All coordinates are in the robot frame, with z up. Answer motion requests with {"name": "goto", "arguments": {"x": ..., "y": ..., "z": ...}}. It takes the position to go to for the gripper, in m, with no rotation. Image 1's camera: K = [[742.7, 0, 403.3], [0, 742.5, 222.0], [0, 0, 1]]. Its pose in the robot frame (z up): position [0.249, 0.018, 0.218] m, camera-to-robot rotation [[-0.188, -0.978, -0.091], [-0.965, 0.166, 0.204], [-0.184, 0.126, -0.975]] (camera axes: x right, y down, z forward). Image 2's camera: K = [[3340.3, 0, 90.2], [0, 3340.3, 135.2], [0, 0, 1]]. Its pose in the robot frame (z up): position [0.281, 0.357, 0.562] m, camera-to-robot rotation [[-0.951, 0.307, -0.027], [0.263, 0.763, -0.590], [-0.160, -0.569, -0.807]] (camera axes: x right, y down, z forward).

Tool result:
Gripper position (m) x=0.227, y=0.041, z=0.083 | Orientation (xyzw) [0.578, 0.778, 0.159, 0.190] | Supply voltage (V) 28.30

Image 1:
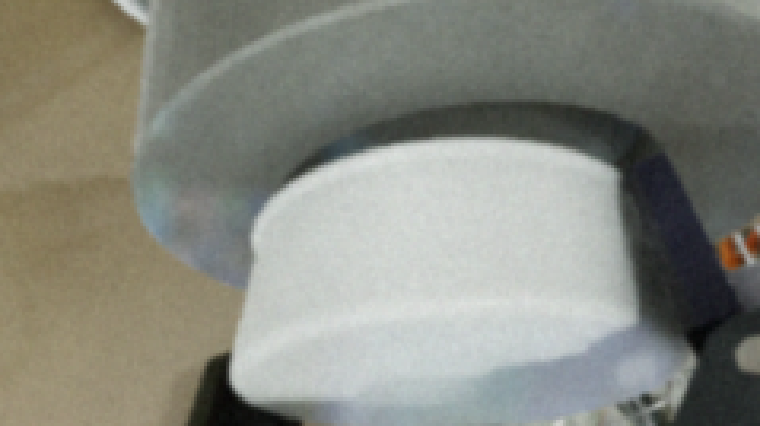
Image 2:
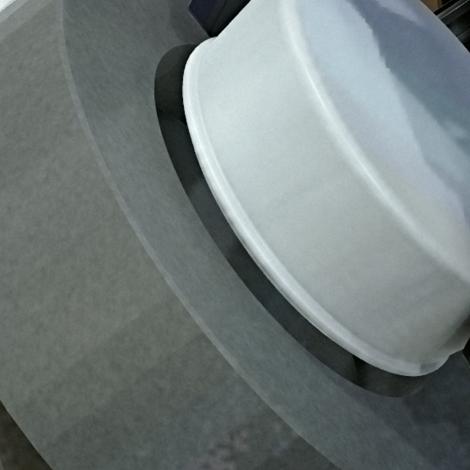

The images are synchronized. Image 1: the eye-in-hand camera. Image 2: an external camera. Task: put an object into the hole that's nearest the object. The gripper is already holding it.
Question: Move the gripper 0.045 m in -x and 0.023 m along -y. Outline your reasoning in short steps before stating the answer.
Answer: Now at x=0.227, y=0.041, z=0.083
Move by x=-0.045, y=-0.023, z=0.000
x: 0.227 - 0.045 = 0.182
y: 0.041 - 0.023 = 0.018
z: 0.083 + 0.000 = 0.083
Answer: {"name": "goto", "arguments": {"x": 0.182, "y": 0.018, "z": 0.083}}
